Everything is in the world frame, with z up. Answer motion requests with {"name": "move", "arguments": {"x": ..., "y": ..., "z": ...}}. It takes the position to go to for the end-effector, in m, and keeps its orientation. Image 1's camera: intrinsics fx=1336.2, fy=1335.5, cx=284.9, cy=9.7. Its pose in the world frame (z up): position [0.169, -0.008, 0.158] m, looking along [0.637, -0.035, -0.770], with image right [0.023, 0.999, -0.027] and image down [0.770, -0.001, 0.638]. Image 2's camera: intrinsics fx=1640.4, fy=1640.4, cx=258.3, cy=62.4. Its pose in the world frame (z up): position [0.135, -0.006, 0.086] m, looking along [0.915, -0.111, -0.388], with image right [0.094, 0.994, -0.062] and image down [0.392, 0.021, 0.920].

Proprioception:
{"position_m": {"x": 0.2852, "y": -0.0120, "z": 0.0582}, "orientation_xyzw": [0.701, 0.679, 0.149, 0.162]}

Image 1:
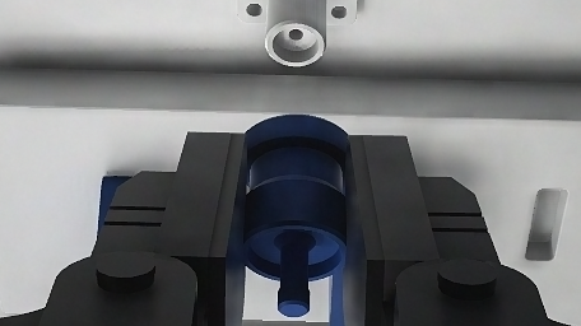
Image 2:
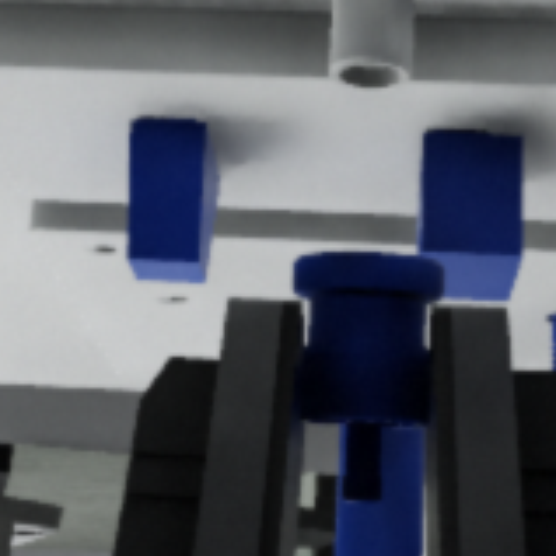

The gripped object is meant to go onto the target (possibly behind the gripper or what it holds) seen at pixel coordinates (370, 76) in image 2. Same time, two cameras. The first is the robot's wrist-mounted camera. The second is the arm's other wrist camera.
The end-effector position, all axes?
{"x": 0.2852, "y": -0.0120, "z": 0.0582}
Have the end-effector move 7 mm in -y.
{"name": "move", "arguments": {"x": 0.2852, "y": -0.0190, "z": 0.0582}}
